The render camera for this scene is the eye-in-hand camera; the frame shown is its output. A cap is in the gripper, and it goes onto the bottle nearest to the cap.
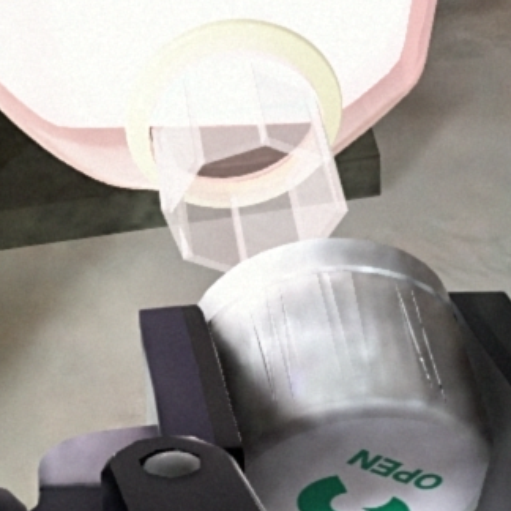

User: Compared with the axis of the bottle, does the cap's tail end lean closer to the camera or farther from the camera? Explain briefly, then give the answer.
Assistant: If it were straight, the cap would be seen about 47° from end-on
It's seen about 50° from end-on
Its tail end leans 50 - 47 = 3° farther from the camera, so its leading end points closer to the camera
Answer: Farther
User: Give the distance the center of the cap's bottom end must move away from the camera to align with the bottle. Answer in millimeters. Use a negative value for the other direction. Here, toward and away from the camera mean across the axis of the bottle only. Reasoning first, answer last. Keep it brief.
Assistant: Leading end at (316, 327), bottle at (255, 211)
Gap along the axis ≈ 29.8 mm
Pushed straight on, it lands at (279, 166)
Its miss has a component of 38.4 px closer to the camera
Scale that way ≈ 5.63 px/mm
Offset = 38.4 / 5.63 = 6.8 mm
Answer: 6.8
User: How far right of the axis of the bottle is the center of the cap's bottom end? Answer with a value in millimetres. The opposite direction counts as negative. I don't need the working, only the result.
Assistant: 4.3
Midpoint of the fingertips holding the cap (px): (318, 377)
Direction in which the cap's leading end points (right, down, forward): [-0.07, -0.71, 0.70]
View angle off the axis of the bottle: 42 degrees
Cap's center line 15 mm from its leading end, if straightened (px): (338, 425)
